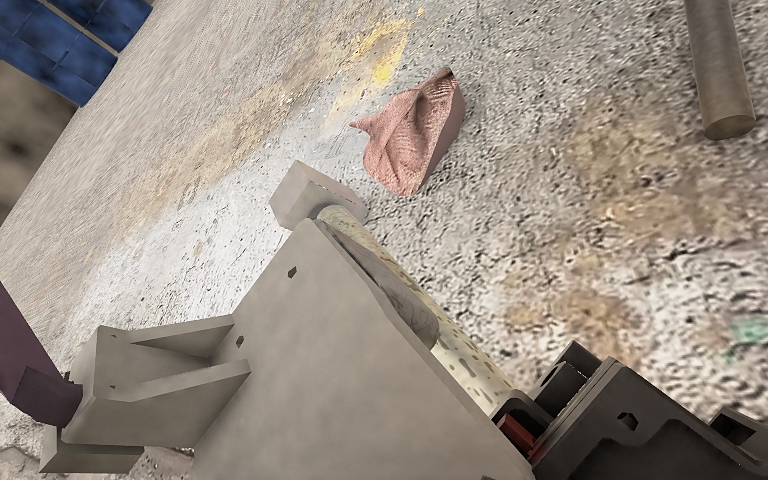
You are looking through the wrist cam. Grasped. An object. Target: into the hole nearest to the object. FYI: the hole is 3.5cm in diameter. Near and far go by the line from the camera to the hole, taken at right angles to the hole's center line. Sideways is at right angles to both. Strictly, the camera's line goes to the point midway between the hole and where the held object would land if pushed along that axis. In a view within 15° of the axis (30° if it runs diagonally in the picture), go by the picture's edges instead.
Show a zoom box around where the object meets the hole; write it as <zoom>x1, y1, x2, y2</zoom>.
<zoom>270, 170, 370, 270</zoom>
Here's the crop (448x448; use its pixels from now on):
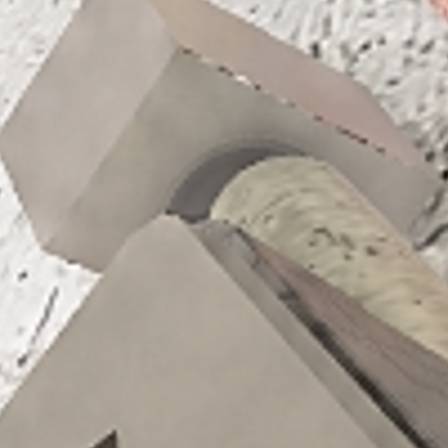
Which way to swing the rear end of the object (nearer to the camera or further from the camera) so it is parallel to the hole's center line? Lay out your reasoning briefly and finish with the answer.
Leading end at (286, 233)
10 mm back along its center line: (299, 249)
If it were straight, that would be at (302, 258)
The difference has a component of 8.7 px nearer to the camera
At about 3.85 px/mm, that's 8.7 / 3.85 = 2.3 mm
Its rear end leans asin(2.3 / 10) = 13° that way, so its leading end points further from the camera
So: Further
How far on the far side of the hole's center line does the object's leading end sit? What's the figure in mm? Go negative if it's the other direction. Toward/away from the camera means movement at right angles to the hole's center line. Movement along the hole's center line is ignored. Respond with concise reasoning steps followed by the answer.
Leading end at (286, 233), hole at (242, 217)
Gap along the axis ≈ 18.9 mm
Pushed straight in, it lands at (256, 188)
Its miss has a component of 17.5 px nearer to the camera
Scale that way ≈ 3.74 px/mm
Offset = 17.5 / 3.74 = 4.7 mm
So: -4.7
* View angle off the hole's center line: 37°
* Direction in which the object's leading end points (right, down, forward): [-0.37, -0.37, 0.85]
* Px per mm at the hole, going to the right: 4.6
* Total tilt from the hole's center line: 13°
